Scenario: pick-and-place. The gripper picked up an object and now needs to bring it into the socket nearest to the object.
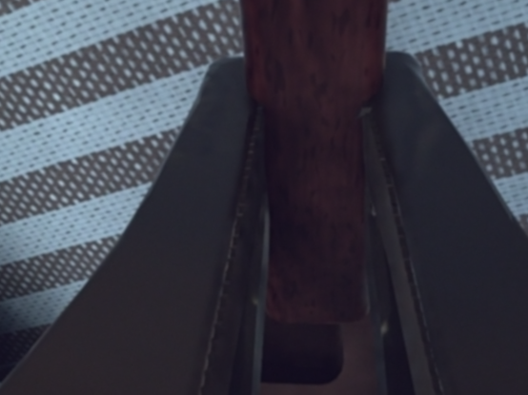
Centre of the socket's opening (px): (276, 333)
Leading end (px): (316, 294)
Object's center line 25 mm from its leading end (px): (315, 191)
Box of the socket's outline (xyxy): [204, 288, 344, 385]
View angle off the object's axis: 28 deg
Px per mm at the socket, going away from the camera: 5.6
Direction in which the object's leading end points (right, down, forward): [0.09, 0.65, 0.76]
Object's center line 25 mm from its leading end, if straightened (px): (316, 165)
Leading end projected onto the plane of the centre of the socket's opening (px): (316, 337)
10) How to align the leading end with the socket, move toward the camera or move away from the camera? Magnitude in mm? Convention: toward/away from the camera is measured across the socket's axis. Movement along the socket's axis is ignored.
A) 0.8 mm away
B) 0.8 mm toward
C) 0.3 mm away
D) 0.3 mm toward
A
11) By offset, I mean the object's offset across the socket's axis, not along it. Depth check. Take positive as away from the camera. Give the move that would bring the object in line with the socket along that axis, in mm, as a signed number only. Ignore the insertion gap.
+0.8
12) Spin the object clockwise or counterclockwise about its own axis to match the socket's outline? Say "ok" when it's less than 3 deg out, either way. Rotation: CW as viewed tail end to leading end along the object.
ok
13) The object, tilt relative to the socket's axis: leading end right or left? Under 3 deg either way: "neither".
neither
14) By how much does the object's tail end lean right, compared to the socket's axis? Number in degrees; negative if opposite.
-1
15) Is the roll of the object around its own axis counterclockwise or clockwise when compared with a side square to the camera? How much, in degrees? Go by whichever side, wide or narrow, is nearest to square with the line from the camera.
0 deg
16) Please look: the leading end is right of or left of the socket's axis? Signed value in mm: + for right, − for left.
+6.1
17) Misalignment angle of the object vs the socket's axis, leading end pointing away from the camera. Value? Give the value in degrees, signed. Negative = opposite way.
+10
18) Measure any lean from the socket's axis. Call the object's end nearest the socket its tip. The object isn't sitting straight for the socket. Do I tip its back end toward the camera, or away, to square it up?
Away
